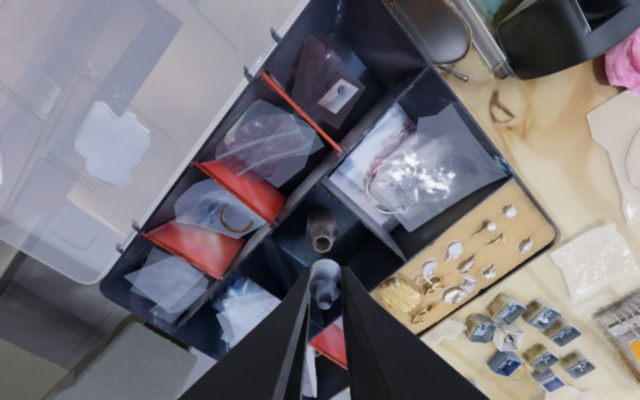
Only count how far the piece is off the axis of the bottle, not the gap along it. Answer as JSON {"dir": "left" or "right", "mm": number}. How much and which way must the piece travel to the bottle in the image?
{"dir": "left", "mm": 1.3}
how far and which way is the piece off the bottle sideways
1.3 mm right
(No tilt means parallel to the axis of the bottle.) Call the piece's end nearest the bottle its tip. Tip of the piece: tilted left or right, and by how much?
Right by 4°
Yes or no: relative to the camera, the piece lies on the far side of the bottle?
Yes
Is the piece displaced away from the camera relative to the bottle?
Yes
